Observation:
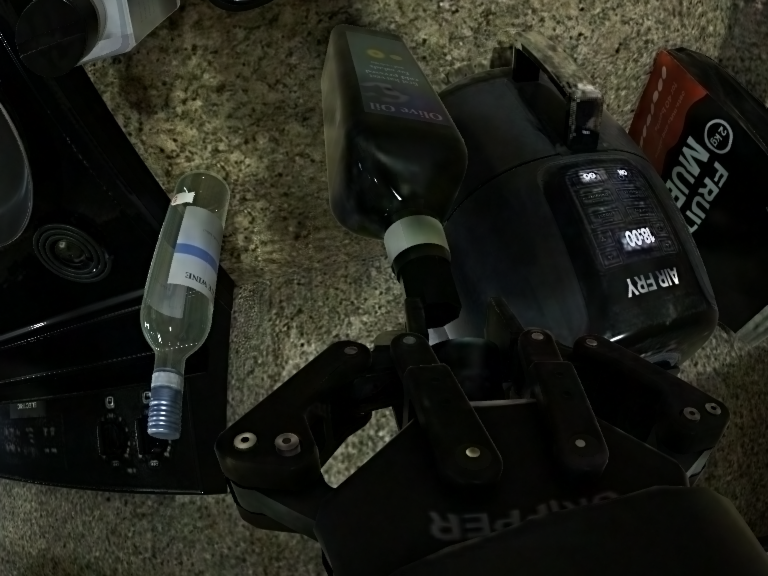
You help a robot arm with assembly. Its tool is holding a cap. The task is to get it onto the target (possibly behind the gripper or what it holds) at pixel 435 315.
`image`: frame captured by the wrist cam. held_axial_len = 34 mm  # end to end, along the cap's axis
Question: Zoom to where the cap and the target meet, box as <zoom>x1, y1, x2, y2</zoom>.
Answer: <zoom>340, 230, 540, 430</zoom>
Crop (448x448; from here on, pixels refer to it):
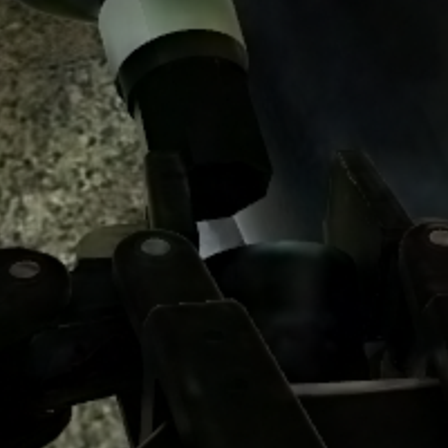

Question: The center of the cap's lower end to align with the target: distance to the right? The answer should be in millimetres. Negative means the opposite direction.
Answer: -6.2

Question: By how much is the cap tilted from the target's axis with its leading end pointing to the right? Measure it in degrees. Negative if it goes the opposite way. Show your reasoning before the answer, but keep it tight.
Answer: Leading end at [269, 278]
10 mm back along its center line: [274, 331]
If it were straight, that would be at [283, 330]
The difference has a component of 9.1 px to the left
At about 5.82 px/mm, that's 9.1 / 5.82 = 1.6 mm
Its rear end leans asin(1.6 / 10) = 9° that way, so its leading end points to the right
Answer: +9

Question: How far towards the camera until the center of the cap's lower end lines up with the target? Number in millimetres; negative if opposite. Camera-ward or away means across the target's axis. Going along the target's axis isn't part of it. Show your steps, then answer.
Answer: Leading end at [269, 278], target at [213, 191]
Gap along the axis ≈ 27.0 mm
Pushed straight on, it lands at [235, 152]
Its miss has a component of 32.3 px nearer to the camera
Scale that way ≈ 2.53 px/mm
Offset = 32.3 / 2.53 = 12.8 mm
Answer: -12.8

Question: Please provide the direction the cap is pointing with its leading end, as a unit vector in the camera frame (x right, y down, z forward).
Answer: [0.01, -0.84, 0.55]

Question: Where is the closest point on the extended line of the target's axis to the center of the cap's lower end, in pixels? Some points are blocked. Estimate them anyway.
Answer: [243, 312]

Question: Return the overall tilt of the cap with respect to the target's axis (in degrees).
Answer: 9
